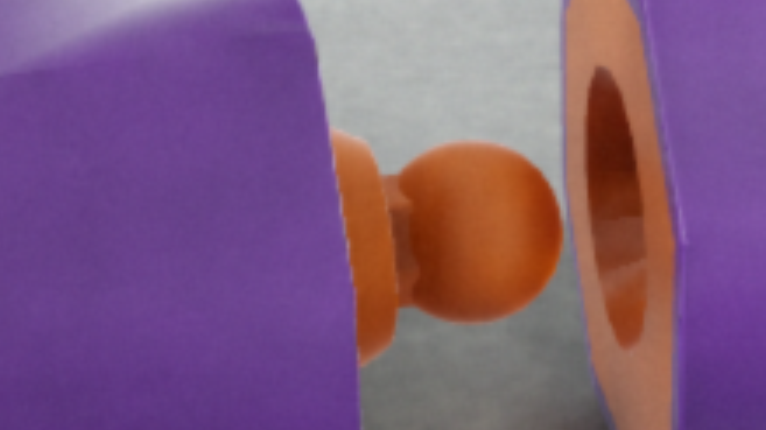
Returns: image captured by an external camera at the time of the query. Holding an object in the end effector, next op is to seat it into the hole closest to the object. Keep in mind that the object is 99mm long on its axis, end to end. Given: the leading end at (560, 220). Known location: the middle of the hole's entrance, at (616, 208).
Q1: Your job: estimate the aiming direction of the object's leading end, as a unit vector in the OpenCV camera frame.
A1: [0.97, -0.11, 0.20]
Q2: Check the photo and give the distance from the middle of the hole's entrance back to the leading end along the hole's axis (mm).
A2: 3.4
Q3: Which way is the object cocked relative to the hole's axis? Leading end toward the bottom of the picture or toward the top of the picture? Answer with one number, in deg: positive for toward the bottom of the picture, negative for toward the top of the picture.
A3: -1
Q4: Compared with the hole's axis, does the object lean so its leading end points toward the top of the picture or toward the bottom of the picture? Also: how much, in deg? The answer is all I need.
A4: 1° up
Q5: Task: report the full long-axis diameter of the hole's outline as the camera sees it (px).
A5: 278
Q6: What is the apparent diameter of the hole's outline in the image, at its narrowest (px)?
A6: 50
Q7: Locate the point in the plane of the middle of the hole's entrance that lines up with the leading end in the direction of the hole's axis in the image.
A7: (616, 214)
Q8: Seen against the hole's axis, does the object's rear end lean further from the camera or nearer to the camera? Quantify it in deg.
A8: 3° nearer
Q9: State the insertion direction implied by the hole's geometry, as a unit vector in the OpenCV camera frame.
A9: [0.98, -0.11, 0.14]
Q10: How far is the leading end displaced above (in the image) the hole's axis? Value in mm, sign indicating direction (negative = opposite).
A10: -0.4
